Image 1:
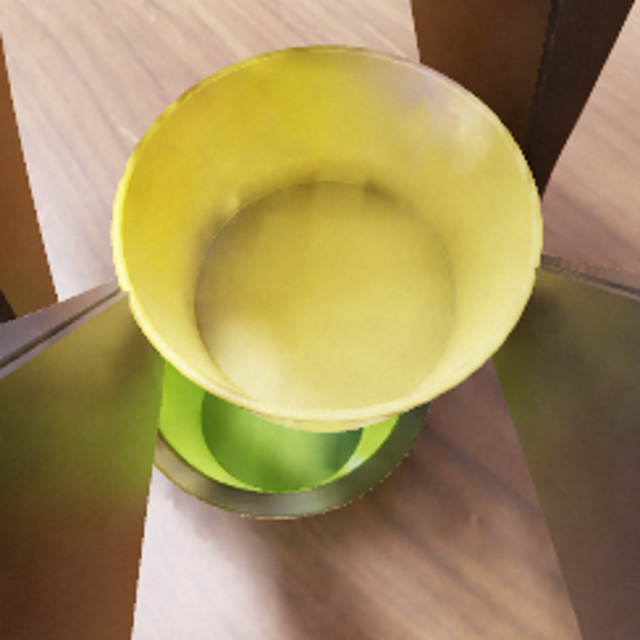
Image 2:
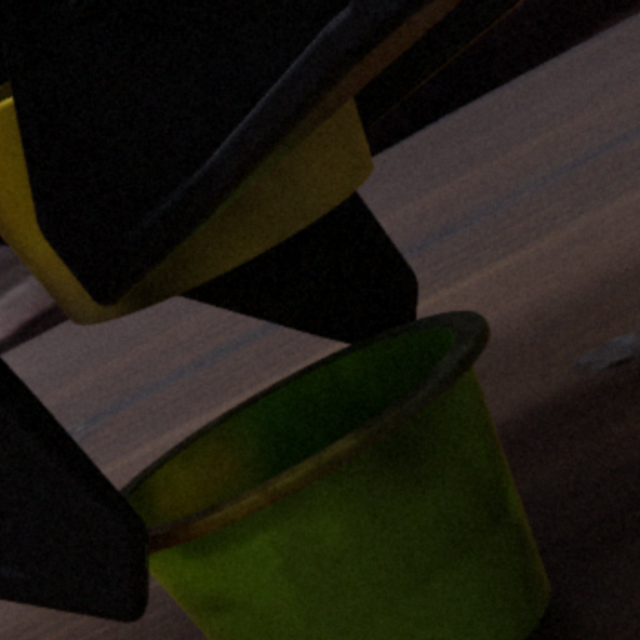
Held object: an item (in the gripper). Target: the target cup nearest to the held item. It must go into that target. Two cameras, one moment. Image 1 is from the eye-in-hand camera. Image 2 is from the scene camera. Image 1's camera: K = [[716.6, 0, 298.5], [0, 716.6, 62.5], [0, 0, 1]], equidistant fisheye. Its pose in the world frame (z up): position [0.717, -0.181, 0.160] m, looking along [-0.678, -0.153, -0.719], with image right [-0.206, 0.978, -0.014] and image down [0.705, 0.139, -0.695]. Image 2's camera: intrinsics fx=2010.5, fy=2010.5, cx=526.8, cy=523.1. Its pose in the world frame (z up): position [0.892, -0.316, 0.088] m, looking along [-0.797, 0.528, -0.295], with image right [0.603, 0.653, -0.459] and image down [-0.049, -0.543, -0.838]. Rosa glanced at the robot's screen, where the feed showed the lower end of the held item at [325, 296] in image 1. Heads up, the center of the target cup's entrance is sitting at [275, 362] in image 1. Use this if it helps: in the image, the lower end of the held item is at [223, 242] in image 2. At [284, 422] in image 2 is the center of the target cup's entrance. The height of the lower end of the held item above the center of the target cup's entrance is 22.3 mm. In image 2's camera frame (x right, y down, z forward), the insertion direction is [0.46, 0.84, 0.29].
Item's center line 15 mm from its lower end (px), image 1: [326, 253]
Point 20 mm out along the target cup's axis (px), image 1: [270, 318]
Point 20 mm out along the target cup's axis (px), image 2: [203, 282]
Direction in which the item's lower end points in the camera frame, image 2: [0.43, 0.84, 0.34]
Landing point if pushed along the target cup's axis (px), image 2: [310, 394]
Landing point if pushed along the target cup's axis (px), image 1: [323, 348]

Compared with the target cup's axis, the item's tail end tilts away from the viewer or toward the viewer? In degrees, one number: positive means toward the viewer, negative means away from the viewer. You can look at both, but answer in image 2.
3

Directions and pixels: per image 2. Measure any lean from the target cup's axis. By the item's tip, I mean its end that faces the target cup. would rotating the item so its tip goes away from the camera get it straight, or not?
no

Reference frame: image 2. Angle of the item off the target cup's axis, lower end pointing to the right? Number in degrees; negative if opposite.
-1

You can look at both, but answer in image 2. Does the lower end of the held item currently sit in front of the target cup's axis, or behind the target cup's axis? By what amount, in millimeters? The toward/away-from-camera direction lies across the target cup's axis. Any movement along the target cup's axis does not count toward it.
8 mm behind

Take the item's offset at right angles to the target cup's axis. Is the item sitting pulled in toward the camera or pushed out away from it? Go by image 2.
Pushed out away from the camera, 8 mm.

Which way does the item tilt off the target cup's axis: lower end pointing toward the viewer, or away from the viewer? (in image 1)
Away
